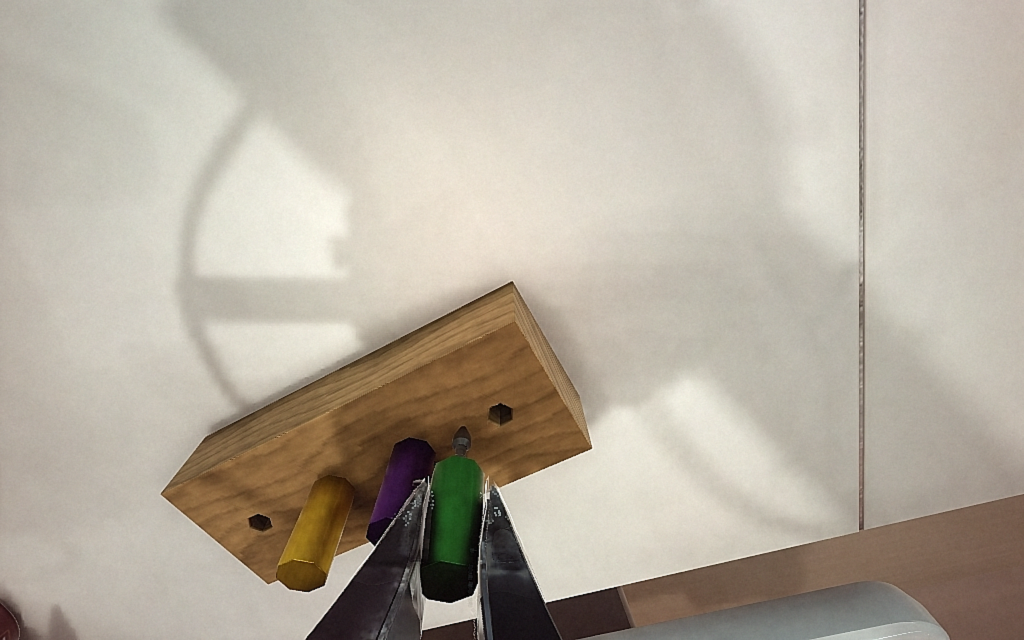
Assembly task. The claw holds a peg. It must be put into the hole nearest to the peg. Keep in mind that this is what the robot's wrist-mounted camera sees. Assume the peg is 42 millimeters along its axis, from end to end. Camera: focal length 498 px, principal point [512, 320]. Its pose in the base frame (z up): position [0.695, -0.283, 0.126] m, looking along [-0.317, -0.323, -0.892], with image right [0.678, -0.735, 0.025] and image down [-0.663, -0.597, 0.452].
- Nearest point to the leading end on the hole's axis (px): [500, 421]
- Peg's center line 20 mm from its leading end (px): [456, 488]
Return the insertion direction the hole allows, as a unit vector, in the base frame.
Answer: [0.00, 0.00, -1.00]
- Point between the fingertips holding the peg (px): [454, 513]
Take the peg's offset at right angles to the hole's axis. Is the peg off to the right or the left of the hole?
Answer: It's off to the left.
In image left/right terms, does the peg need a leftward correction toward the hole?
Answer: No
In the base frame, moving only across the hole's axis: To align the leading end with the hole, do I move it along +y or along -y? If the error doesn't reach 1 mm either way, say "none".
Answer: -y
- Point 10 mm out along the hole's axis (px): [500, 441]
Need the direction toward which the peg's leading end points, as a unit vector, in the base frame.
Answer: [0.01, -0.01, -1.00]
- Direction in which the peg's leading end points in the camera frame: [-0.01, -0.45, 0.89]
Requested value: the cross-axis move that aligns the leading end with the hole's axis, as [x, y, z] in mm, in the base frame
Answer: [7.9, -5.5, 0.0]
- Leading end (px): [463, 428]
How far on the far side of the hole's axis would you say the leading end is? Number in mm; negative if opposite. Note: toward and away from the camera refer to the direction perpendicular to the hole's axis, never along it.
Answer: 2.7
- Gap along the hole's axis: 2.5 mm
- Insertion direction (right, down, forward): [-0.02, -0.45, 0.89]
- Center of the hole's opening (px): [500, 414]
